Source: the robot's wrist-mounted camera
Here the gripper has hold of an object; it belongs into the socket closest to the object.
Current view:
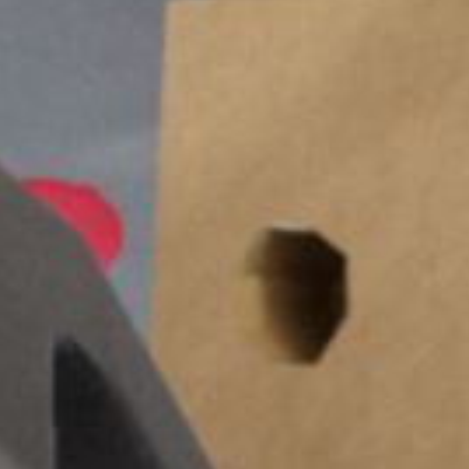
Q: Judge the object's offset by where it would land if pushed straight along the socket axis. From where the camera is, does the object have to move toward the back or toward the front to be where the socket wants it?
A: front
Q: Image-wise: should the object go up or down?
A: Down
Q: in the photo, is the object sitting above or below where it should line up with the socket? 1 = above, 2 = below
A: 1
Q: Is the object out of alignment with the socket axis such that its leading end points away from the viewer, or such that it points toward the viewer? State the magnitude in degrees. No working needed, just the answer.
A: 10.4° away
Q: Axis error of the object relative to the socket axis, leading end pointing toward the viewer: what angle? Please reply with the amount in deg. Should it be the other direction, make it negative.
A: -10.4
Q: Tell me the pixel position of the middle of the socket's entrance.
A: [290, 293]
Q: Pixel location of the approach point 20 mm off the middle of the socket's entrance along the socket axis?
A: [84, 266]
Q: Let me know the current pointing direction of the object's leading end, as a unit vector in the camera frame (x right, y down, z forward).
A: [0.57, 0.23, 0.79]
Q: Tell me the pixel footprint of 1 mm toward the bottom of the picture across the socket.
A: 15.9
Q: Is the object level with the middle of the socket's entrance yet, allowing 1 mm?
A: no
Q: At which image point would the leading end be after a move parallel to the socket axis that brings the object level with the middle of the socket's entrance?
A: [203, 250]
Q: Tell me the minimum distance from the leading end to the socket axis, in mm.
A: 7.7
